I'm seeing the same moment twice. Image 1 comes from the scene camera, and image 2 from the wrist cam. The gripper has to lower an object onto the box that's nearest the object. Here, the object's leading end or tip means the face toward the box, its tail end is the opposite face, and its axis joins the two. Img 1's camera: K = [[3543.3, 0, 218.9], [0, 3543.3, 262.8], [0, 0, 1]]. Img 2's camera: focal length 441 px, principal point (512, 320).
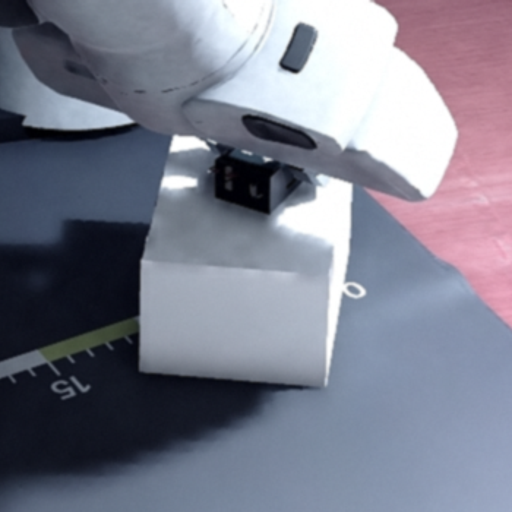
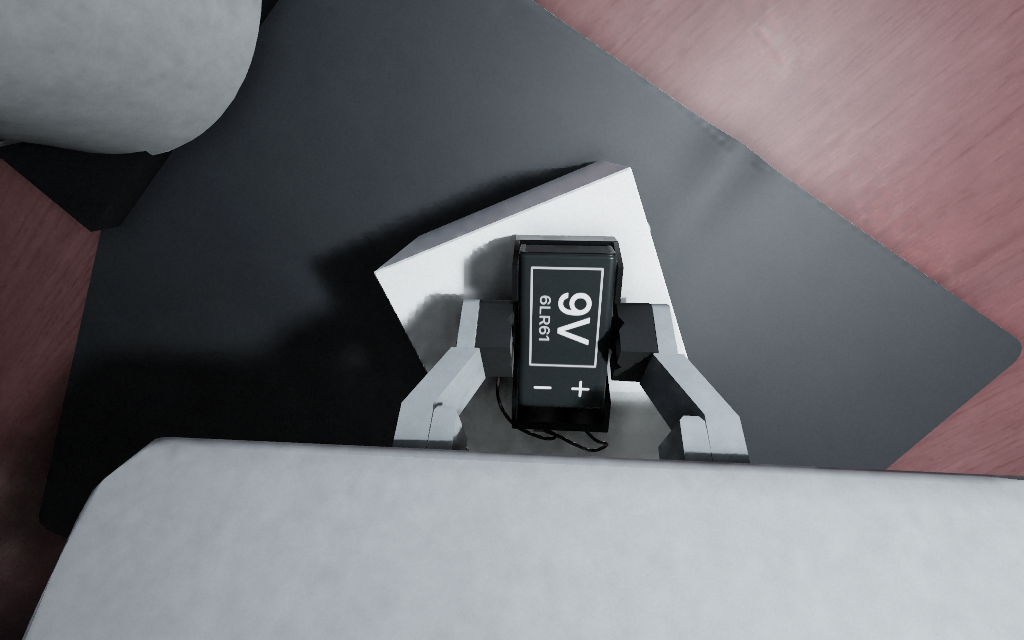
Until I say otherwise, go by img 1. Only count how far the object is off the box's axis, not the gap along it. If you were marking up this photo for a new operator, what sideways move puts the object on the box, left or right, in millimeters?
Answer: Left, 9.9 mm
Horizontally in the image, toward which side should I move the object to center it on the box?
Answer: The left.
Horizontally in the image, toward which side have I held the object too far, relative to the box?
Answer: The right.
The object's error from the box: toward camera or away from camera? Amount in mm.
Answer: Away from camera, 15.9 mm.
